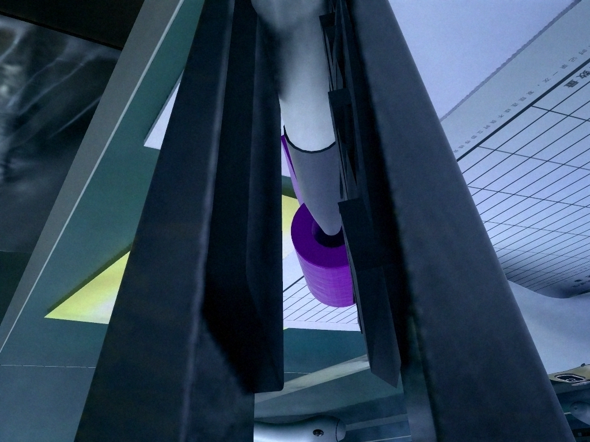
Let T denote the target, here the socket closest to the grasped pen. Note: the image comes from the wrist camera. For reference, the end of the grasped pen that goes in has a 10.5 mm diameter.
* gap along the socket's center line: 14.0 mm
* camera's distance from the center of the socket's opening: 16.1 cm
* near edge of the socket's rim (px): (335, 247)
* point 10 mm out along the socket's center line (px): (330, 213)
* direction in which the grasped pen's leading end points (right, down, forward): [0.13, 0.37, 0.92]
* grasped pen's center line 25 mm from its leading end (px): (324, 185)

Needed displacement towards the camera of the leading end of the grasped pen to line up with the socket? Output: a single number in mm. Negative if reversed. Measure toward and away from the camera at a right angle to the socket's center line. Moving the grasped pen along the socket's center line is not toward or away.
-5.8

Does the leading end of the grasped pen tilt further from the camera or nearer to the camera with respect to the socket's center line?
further

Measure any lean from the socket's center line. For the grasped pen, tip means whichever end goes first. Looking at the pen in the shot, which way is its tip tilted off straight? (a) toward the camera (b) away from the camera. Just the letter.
b
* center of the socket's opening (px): (332, 228)
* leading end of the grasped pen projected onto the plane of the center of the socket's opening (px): (334, 247)
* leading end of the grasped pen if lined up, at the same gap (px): (329, 207)
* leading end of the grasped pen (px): (331, 227)
